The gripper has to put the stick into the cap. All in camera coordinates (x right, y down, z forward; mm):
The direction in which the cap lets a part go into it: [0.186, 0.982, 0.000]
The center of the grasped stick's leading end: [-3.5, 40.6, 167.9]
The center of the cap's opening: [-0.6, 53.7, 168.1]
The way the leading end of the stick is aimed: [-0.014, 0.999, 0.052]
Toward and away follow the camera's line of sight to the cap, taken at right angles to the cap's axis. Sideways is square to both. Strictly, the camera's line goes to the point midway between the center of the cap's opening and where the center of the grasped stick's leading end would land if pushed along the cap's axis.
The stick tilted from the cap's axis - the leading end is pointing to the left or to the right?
Left
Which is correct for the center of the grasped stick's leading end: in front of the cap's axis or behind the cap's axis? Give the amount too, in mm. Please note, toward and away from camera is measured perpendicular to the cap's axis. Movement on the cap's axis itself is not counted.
0 mm
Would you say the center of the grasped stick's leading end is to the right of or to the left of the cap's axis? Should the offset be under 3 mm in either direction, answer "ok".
ok
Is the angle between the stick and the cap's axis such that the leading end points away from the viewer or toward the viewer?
Away
